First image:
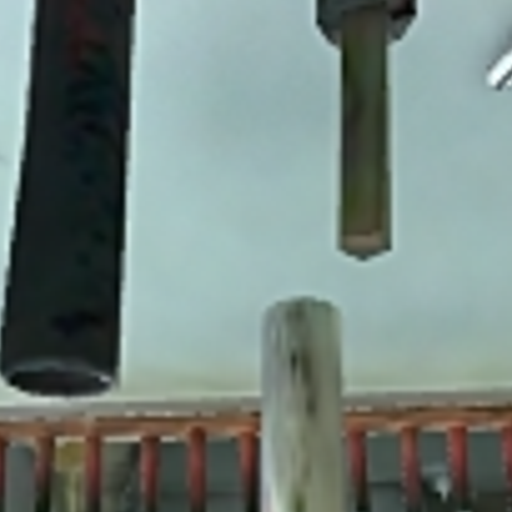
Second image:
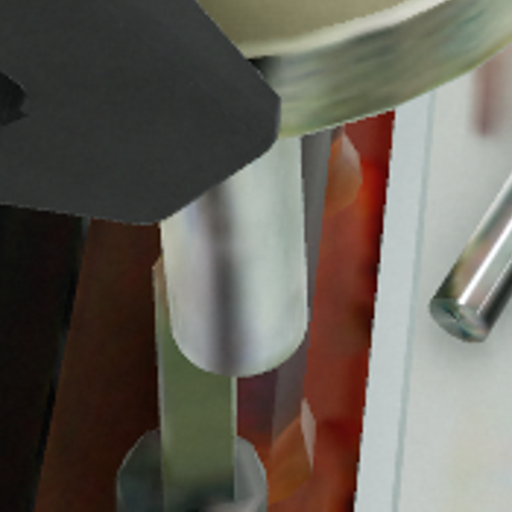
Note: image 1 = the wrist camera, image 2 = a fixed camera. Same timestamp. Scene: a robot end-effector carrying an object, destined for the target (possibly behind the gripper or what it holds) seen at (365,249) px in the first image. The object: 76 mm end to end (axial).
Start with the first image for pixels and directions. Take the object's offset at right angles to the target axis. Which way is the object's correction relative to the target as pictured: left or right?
Right

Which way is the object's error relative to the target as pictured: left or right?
Left

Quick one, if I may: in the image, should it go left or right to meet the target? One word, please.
right

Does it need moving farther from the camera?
No.

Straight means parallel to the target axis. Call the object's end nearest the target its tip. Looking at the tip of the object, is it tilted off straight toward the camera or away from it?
Away

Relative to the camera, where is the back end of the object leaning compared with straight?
Toward the camera
